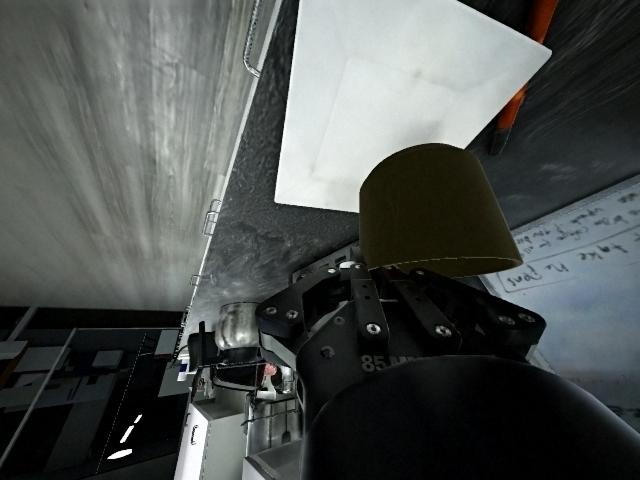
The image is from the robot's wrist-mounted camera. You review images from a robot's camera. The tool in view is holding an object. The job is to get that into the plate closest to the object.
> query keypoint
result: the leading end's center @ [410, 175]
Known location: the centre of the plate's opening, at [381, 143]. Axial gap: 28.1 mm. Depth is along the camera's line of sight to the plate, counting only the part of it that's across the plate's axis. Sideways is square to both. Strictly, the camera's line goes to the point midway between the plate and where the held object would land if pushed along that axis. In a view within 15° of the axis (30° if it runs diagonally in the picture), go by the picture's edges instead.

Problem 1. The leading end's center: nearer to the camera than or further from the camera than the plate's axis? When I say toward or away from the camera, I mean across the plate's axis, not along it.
Further

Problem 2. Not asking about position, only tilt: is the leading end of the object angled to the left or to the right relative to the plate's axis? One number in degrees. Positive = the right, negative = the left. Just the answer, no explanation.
13

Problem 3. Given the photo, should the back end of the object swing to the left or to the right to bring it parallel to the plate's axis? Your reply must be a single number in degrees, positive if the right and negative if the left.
13

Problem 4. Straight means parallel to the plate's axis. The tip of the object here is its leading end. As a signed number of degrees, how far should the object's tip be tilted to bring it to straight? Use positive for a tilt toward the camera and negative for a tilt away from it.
-8°

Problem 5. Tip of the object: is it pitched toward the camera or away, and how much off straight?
Toward, 8°

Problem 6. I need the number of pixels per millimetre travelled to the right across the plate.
1.2

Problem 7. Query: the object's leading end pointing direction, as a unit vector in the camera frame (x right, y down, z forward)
[0.00, -0.95, 0.32]

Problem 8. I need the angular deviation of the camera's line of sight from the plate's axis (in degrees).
37°

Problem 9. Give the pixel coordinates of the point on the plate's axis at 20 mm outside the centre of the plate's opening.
[387, 156]

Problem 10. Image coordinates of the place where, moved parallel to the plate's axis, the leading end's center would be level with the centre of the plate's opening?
[400, 158]

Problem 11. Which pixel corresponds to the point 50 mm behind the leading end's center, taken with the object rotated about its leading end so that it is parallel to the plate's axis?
[432, 215]

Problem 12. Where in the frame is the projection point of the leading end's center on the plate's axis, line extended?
[390, 161]
